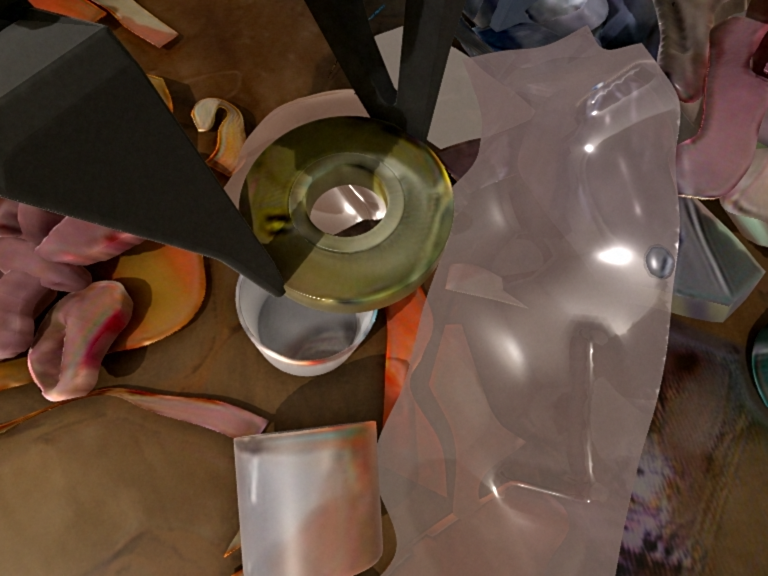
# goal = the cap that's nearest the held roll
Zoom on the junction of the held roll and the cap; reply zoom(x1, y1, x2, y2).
zoom(150, 60, 540, 450)
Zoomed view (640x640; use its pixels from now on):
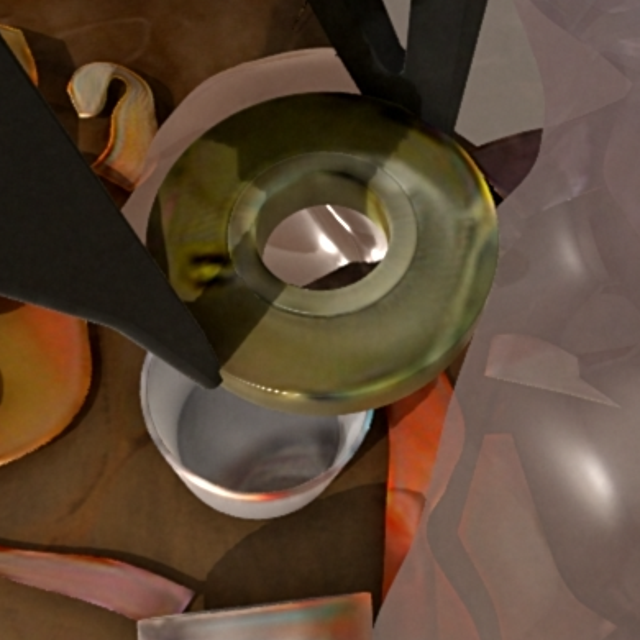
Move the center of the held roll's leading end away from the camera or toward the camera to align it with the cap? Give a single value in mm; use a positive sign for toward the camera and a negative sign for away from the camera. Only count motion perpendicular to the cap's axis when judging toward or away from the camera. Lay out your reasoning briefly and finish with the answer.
Leading end at [326, 260], cap at [261, 383]
Gap along the axis ≈ 17.7 mm
Pushed straight on, it lands at [318, 302]
Its miss has a component of 87.9 px away from the camera
Scale that way ≈ 4.84 px/mm
Offset = 87.9 / 4.84 = 18.2 mm
=> 18.2
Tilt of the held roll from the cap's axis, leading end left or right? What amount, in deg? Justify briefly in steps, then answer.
Leading end at [326, 260]
10 mm back along its center line: [322, 229]
If it were straight, that would be at [332, 231]
The difference has a component of 9.6 px left
At about 6.19 px/mm, that's 9.6 / 6.19 = 1.6 mm
Its back end leans asin(1.6 / 10) = 9° that way, so its leading end points right
=> Right, 9°
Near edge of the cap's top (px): [244, 500]
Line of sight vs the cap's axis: 18°
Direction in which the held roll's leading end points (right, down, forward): [-0.01, 0.36, 0.93]
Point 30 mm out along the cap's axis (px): [263, 320]
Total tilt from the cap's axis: 9°
